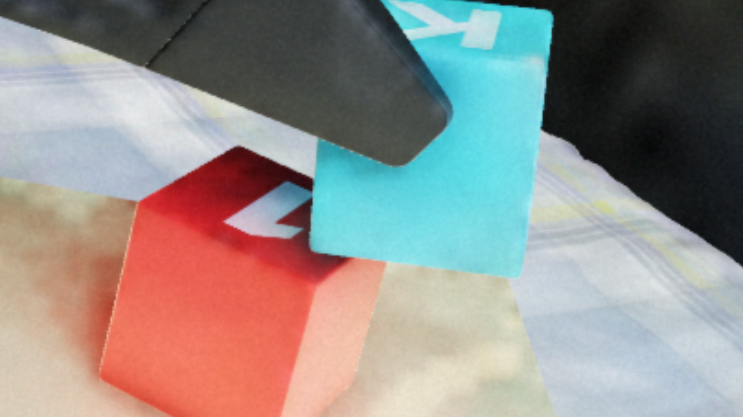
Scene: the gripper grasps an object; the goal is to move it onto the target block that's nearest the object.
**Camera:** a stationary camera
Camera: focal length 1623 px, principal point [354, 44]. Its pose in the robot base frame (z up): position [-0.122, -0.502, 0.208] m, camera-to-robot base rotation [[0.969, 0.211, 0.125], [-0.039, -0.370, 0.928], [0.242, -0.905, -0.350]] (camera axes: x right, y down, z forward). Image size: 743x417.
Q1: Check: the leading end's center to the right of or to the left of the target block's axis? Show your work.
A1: Leading end at [425, 227], target block at [273, 208]
Gap along the axis ≈ 4.0 mm
Pushed straight on, it lands at [418, 251]
Its miss has a component of 151.5 px right
Scale that way ≈ 6.9 px/mm
Offset = 151.5 / 6.9 = 22.0 mm
Answer: Right
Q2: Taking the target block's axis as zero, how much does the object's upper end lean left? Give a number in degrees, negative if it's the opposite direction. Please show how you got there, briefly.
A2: Leading end at [425, 227]
30 mm back along its center line: [444, 27]
If it were straight, that would be at [482, 38]
The difference has a component of 39.0 px left
At about 7.26 px/mm, that's 39.0 / 7.26 = 5.4 mm
Its upper end leans asin(5.4 / 30) = 10° that way, so its leading end points right
Answer: 10
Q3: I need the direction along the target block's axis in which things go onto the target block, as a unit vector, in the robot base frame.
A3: [0.00, 0.00, -1.00]
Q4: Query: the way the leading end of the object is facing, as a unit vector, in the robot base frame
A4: [0.17, -0.08, -0.98]
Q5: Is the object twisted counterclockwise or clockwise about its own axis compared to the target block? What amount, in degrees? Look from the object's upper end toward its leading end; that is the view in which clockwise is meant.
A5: Counterclockwise, 16°
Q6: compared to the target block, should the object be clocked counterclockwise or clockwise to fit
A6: clockwise
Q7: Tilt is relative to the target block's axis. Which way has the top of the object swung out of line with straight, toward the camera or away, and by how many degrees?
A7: Away from the camera, 3°
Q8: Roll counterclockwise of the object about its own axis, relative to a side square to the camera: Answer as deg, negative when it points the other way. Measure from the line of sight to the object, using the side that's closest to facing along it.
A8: -5
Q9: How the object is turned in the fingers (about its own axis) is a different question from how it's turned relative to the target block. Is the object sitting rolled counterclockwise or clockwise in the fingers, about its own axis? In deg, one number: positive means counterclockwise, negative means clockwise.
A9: 10
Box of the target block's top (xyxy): [133, 141, 403, 286]
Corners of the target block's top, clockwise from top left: [133, 200], [236, 141], [403, 215], [316, 286]
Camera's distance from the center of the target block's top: 23.7 cm
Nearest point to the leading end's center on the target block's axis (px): [279, 184]
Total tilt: 11°
